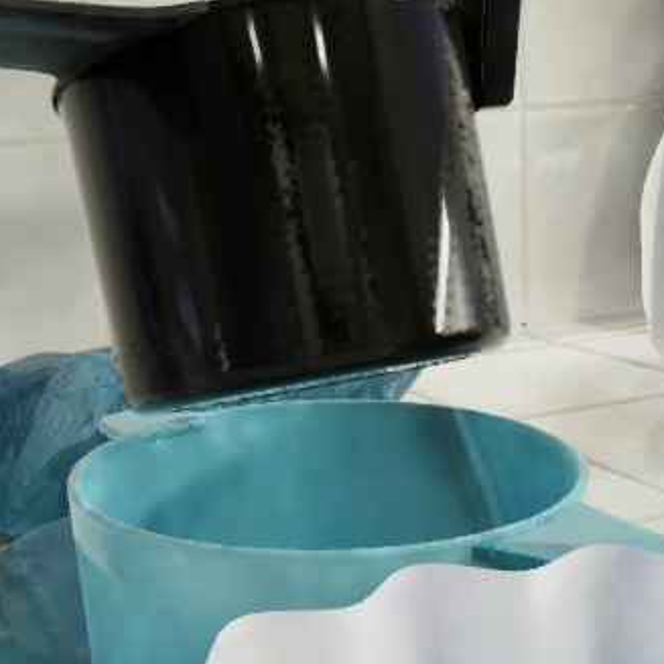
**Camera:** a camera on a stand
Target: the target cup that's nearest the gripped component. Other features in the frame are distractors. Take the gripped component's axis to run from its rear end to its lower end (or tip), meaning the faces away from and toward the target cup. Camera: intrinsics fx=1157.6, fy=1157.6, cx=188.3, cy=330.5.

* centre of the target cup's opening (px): [320, 462]
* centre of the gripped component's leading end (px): [318, 385]
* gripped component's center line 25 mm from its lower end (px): [292, 251]
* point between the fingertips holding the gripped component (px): [446, 92]
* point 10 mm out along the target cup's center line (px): [317, 409]
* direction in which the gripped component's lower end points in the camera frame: [0.18, 0.98, -0.08]
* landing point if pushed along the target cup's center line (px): [322, 464]
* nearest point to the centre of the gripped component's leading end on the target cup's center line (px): [316, 384]
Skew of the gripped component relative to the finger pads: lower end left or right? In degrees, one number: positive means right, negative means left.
3.4
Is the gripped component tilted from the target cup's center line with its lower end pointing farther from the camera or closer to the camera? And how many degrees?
14.0 degrees closer
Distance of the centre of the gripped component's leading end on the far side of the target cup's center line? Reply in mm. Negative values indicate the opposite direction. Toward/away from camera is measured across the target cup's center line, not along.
-1.2
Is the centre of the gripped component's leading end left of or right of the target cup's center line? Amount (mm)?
0.3 mm right
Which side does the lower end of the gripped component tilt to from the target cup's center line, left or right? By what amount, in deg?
8.2 degrees right
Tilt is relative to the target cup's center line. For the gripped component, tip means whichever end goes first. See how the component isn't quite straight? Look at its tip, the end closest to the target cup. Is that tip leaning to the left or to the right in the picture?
Right
